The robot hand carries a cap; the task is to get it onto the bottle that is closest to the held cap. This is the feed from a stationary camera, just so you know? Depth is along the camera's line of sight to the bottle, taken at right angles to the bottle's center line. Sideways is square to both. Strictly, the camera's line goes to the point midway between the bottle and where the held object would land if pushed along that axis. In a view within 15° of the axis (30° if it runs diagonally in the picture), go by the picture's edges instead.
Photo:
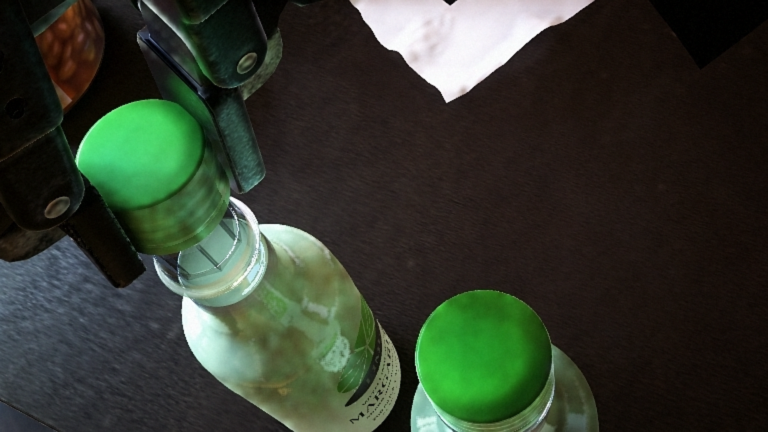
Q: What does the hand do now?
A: Swing the cap's rear end 7 degrees left and 3 degrees closer to the camera, pivoting on its lower end. Move the cap 0.19 cm farther from the camera. Then slide it straight on.
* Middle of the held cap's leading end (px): (169, 200)
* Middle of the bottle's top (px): (176, 214)
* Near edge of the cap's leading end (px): (206, 238)
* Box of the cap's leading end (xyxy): [107, 147, 230, 256]
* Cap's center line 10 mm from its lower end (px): (152, 173)
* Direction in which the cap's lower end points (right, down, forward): [0.11, 0.50, 0.86]
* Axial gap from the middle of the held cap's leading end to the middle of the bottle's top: 0.90 cm
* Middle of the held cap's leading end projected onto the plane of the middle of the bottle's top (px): (185, 217)
